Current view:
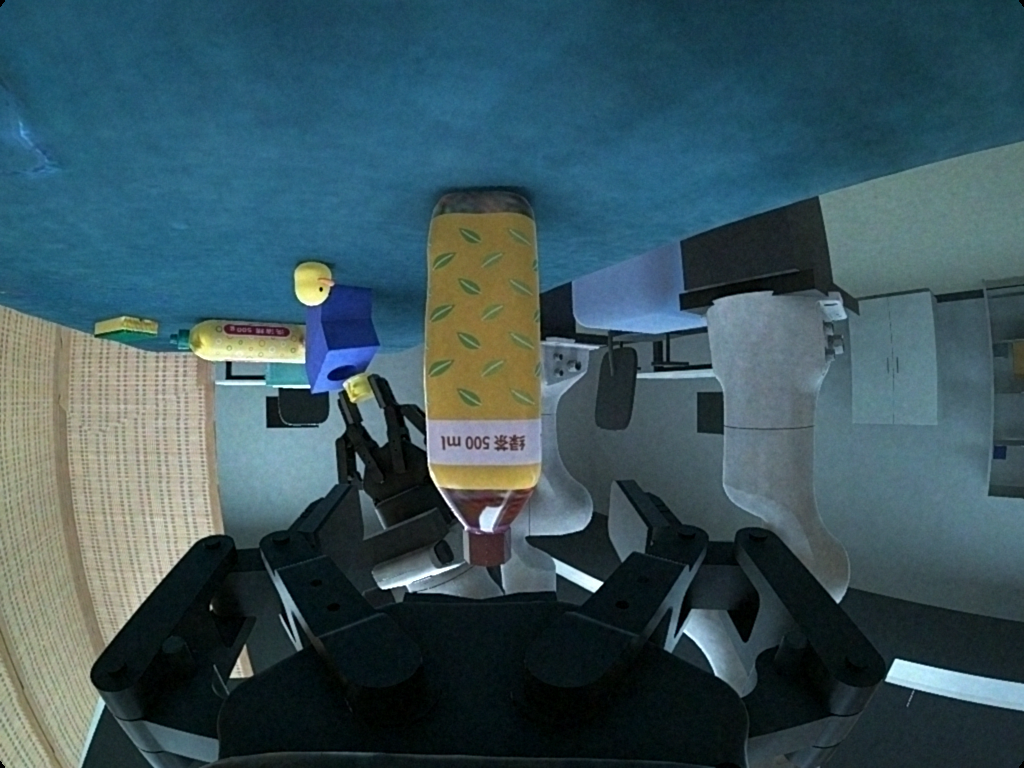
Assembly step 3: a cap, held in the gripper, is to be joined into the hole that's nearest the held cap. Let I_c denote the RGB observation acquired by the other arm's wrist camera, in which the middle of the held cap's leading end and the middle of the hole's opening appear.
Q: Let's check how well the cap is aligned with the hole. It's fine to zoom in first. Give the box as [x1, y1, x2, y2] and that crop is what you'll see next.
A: [300, 330, 410, 440]
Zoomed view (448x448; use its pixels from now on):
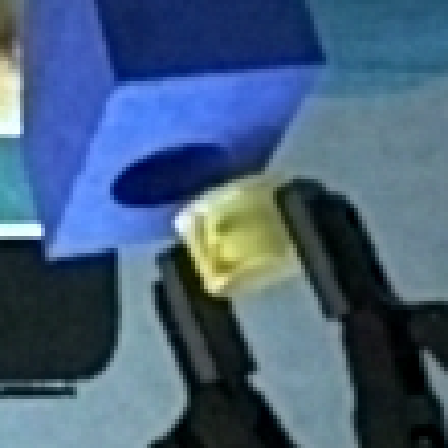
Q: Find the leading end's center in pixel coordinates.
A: (232, 198)
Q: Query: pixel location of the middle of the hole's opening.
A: (171, 176)
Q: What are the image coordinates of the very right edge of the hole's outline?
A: (233, 156)
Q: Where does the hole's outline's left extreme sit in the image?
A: (109, 195)
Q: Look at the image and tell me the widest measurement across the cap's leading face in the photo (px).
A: 123
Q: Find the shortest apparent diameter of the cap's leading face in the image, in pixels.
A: 33
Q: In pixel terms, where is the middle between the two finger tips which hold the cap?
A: (247, 239)
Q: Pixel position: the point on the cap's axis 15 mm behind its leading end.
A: (253, 249)
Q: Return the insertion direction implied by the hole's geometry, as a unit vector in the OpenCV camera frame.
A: [-0.40, -0.88, 0.27]
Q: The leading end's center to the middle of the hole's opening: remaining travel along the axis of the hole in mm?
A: 9 mm
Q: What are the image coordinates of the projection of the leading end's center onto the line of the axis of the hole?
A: (180, 206)
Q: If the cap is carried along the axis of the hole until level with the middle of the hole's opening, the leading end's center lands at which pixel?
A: (223, 168)
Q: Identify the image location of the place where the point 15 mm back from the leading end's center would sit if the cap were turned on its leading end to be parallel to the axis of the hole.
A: (248, 248)
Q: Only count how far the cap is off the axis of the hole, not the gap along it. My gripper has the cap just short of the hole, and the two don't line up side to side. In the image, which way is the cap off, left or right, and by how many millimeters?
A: Right, 14 mm
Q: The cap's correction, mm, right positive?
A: -14 mm
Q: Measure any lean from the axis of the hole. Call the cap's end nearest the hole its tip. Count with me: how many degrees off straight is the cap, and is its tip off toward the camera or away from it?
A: 8.1 degrees, toward the camera.
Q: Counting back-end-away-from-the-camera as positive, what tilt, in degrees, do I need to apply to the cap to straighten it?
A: -8.1 degrees
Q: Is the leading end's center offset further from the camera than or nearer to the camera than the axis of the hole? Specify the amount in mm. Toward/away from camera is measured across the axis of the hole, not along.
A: Can't tell exactly from this view: somewhere between 1 mm nearer and 10 mm further. A closer look or another angle would help.
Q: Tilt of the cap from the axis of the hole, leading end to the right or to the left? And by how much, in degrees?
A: 4.5° left
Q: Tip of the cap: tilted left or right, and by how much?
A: Left by 4.5°
